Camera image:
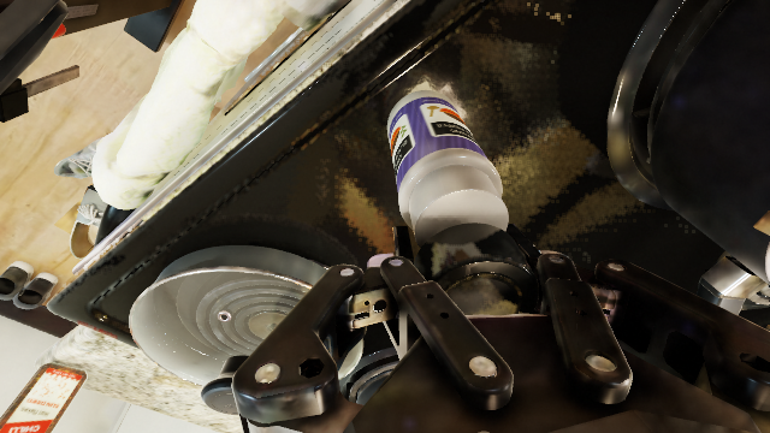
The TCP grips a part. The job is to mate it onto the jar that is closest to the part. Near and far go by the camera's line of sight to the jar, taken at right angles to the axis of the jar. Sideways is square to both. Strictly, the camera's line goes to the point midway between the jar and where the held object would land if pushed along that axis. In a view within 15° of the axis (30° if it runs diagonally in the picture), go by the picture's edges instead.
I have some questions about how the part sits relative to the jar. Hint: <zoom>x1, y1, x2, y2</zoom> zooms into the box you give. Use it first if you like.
<zoom>380, 140, 580, 340</zoom>
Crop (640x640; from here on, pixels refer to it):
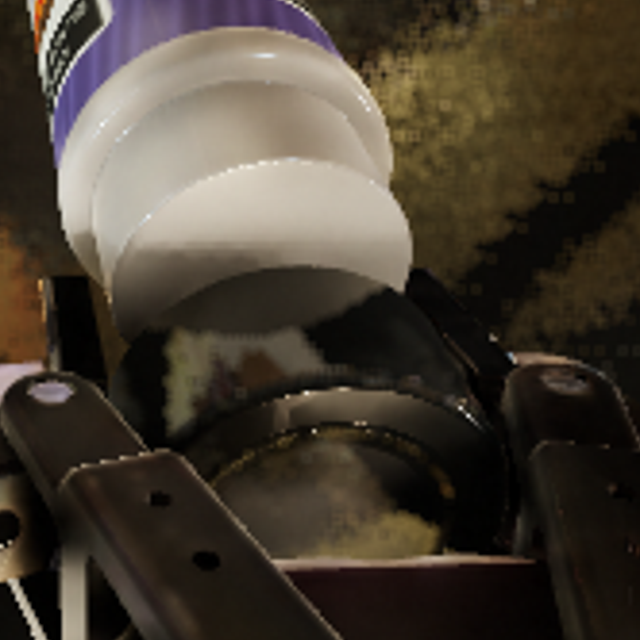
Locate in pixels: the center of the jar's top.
(259, 284)
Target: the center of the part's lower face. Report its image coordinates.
(275, 404)
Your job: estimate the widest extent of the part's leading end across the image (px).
344
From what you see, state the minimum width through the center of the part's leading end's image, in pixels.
252
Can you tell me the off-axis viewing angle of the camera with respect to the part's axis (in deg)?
43
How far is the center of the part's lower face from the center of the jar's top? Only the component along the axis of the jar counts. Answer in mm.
6.3 mm
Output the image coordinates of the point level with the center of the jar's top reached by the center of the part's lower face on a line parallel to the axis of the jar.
(263, 371)
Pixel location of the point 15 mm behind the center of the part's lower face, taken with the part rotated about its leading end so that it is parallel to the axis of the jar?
(306, 495)
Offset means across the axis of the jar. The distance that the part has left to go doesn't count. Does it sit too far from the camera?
Yes.
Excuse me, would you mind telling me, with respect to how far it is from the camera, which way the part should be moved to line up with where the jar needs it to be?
Nearer the camera
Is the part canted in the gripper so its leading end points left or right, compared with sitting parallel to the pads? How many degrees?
1° left
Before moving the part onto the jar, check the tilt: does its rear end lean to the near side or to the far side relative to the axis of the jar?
Near side
